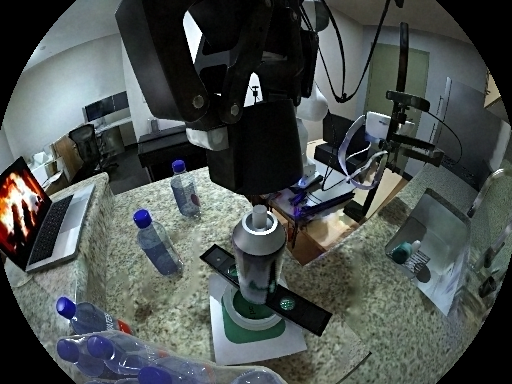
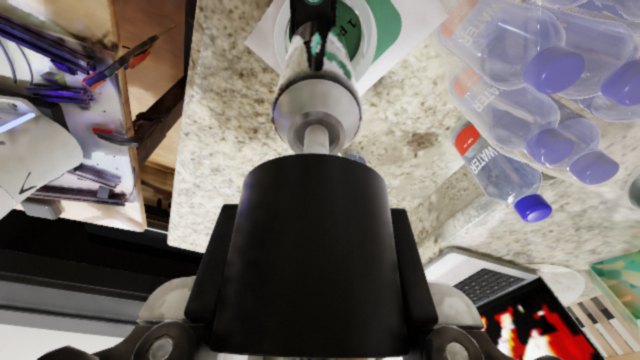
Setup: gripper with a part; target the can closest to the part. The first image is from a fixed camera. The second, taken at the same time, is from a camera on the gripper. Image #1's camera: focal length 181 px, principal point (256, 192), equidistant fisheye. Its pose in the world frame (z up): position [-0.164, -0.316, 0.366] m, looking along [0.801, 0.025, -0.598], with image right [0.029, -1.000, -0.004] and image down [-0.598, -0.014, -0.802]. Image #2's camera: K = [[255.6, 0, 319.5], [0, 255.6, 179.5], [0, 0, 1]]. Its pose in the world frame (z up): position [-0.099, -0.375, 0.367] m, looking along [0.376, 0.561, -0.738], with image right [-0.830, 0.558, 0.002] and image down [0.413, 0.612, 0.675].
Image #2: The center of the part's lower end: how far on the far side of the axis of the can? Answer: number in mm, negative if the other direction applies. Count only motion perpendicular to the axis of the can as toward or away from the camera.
-5
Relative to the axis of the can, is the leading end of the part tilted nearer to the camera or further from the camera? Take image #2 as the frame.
nearer
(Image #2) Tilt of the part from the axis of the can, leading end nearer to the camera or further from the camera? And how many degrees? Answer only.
16 deg nearer
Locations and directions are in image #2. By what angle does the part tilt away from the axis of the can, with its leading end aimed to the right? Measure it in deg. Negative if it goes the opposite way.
1
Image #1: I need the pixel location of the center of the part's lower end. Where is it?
(265, 176)
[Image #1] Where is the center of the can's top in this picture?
(259, 208)
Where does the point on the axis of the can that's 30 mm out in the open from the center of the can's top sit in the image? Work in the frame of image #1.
(260, 176)
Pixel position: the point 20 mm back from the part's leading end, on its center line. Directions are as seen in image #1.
(259, 148)
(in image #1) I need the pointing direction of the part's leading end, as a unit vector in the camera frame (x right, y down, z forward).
[0.21, 0.88, 0.43]
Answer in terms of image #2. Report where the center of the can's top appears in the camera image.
(316, 154)
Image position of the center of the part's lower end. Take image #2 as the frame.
(315, 195)
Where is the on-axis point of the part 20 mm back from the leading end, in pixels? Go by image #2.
(313, 250)
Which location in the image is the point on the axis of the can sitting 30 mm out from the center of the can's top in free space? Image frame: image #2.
(315, 201)
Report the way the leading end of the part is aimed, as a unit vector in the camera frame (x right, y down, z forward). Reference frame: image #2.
[0.02, -0.85, 0.53]
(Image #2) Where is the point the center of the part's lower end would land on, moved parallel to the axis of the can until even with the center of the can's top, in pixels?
(316, 146)
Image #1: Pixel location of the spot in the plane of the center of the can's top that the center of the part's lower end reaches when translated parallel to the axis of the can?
(264, 211)
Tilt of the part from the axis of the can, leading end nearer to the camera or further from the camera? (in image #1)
nearer
